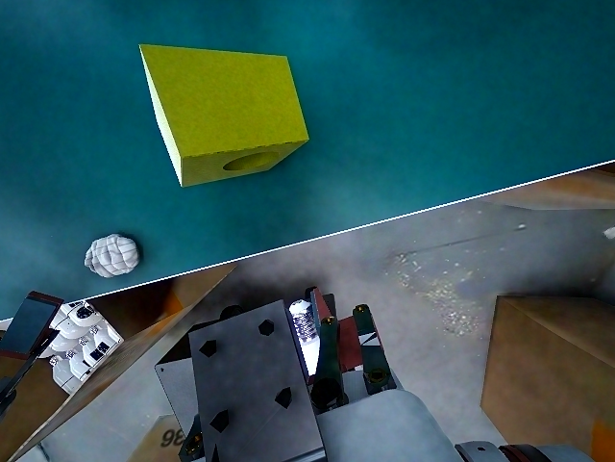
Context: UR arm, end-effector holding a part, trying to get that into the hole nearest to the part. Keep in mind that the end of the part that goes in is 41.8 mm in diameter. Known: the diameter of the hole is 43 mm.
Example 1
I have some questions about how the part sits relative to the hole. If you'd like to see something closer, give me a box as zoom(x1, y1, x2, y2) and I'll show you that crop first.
zoom(90, 60, 440, 410)
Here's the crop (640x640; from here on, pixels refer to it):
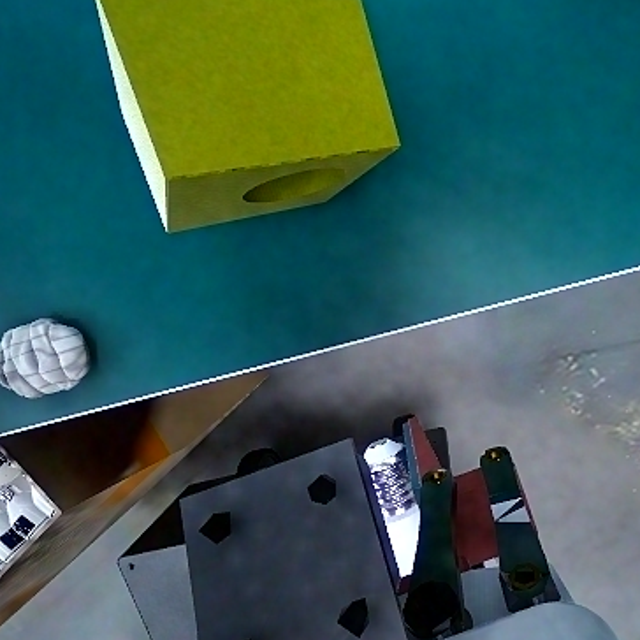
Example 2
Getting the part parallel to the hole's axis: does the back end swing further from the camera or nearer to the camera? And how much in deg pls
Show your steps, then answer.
If it were straight, the part would be seen about 115° from end-on
It's seen about 106° from end-on
Its back end leans 115 - 106 = 9° nearer to the camera, so its leading end points further from the camera
=> further, 9°
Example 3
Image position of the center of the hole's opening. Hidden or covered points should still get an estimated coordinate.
[296, 186]
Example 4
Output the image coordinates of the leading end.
[377, 442]
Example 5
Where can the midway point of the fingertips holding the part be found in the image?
[383, 452]
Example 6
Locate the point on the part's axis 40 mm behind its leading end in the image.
[407, 527]
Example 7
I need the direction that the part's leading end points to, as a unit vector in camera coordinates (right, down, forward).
[-0.33, -0.94, 0.01]
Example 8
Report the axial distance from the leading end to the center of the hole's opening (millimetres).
115.9 mm
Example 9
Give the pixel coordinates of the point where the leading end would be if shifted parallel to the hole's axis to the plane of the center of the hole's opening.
[296, 185]
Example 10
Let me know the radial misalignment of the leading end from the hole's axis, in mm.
2.3 mm
